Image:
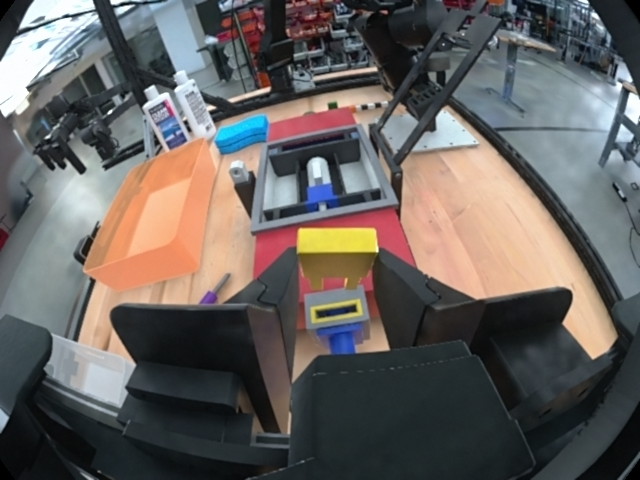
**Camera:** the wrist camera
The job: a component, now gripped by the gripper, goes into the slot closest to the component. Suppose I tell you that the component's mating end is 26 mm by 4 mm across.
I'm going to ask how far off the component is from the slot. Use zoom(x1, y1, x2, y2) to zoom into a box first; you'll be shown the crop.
zoom(230, 190, 400, 360)
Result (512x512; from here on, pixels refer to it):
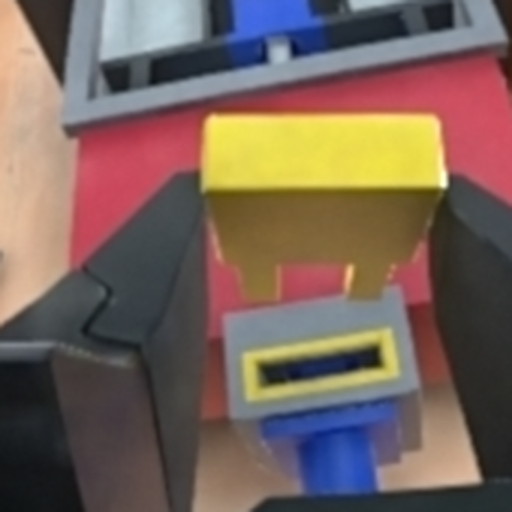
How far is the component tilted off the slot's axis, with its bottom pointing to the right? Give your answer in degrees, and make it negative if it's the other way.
-6
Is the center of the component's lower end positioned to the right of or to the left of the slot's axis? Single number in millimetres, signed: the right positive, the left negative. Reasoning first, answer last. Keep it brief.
Bottom at (312, 298), slot at (319, 365)
Gap along the axis ≈ 28.0 mm
Pushed straight in, it lands at (329, 356)
Its miss has a component of 11.7 px to the right
Scale that way ≈ 4.51 px/mm
Offset = 11.7 / 4.51 = 2.6 mm
Final answer: 2.6
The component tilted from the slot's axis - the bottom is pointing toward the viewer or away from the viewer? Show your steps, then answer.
Bottom at (312, 298)
50 mm back along its center line: (320, 187)
If it were straight, that would be at (263, 132)
The difference has a component of 62.3 px toward the viewer
At about 5.59 px/mm, that's 62.3 / 5.59 = 11.1 mm
Its top leans asin(11.1 / 50) = 13° that way, so its bottom points away from the viewer
Final answer: away
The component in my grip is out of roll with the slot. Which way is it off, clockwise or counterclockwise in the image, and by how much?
Clockwise, by 7°.
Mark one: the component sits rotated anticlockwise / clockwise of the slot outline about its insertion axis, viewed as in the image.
clockwise
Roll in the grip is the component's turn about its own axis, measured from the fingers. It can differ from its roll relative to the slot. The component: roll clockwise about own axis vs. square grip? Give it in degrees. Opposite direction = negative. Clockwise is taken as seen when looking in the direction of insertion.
2
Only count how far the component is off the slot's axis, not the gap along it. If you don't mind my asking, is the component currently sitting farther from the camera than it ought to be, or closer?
farther
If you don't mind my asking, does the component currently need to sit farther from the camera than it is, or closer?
closer
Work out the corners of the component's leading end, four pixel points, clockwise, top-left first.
(248, 291), (375, 291), (375, 303), (248, 304)
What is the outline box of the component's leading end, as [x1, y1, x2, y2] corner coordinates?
[248, 291, 375, 304]
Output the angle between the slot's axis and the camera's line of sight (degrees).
24°
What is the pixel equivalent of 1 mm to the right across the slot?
4.5
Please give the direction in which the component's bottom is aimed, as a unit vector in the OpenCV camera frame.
[0.02, 0.47, 0.88]
